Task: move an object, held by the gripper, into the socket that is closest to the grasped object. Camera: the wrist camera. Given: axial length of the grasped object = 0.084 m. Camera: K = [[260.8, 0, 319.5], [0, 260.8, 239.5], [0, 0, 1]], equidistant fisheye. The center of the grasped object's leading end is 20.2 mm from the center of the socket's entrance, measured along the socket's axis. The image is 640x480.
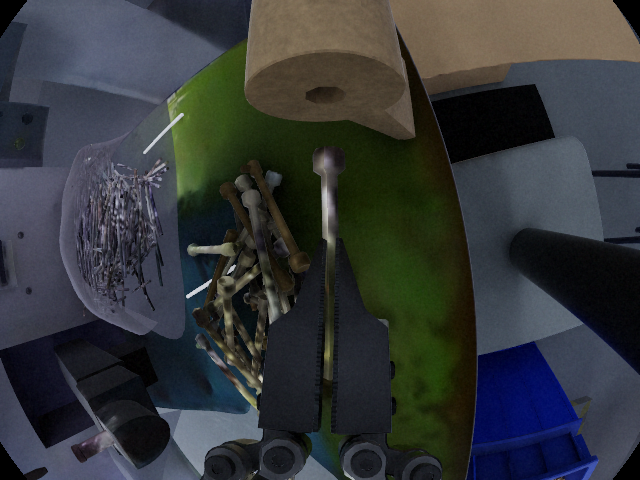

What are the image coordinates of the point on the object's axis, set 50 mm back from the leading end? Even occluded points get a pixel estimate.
(331, 297)
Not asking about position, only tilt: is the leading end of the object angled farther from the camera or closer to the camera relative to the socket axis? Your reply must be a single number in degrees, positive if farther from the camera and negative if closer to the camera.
1
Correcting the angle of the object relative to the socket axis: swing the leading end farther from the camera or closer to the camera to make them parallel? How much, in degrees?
Closer, 1°
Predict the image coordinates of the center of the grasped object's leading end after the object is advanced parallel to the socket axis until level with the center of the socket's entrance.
(325, 95)
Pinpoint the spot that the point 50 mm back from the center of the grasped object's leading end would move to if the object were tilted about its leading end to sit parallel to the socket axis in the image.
(334, 296)
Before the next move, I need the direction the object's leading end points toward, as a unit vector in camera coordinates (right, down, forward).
[-0.02, -1.00, -0.09]
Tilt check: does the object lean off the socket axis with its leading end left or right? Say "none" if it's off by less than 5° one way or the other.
none
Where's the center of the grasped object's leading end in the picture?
(328, 149)
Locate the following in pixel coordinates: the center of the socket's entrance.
(325, 95)
